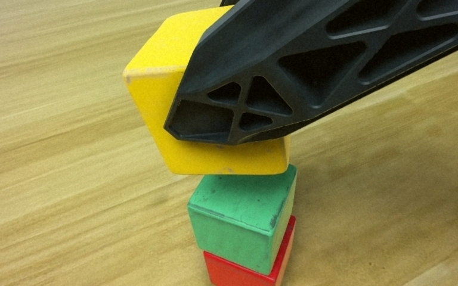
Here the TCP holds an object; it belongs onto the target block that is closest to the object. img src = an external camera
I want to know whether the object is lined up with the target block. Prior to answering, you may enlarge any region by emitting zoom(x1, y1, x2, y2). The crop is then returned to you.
zoom(120, 10, 370, 260)
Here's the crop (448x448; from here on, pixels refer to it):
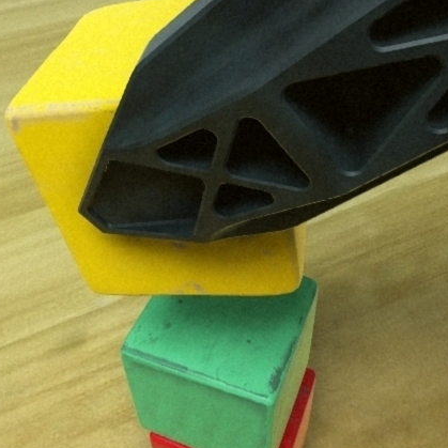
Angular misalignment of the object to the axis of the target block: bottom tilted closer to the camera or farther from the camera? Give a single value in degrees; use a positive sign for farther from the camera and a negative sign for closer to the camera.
-3
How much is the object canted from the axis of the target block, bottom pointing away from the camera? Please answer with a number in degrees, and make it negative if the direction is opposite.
-3
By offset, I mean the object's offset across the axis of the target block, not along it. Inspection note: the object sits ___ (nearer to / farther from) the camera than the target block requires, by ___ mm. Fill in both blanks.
Nearer to, 4.6 mm
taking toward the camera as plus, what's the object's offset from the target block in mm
+4.6 mm
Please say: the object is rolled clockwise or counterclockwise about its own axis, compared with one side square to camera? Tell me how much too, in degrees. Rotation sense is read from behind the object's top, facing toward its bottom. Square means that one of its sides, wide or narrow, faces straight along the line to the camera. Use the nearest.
clockwise, 19 degrees
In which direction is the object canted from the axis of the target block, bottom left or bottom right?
right
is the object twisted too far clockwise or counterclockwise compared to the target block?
counterclockwise
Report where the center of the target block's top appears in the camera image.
(222, 311)
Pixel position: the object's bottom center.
(208, 225)
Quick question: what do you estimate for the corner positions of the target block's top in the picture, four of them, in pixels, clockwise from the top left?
(184, 240), (321, 277), (273, 405), (115, 349)
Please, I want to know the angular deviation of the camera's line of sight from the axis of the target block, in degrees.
38 degrees
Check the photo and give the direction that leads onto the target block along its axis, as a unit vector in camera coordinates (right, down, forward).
[0.06, 0.71, 0.70]
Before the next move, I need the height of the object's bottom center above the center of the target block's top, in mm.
34.6 mm
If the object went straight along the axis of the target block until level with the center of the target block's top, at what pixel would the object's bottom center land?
(215, 326)
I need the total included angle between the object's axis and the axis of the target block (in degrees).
9 degrees
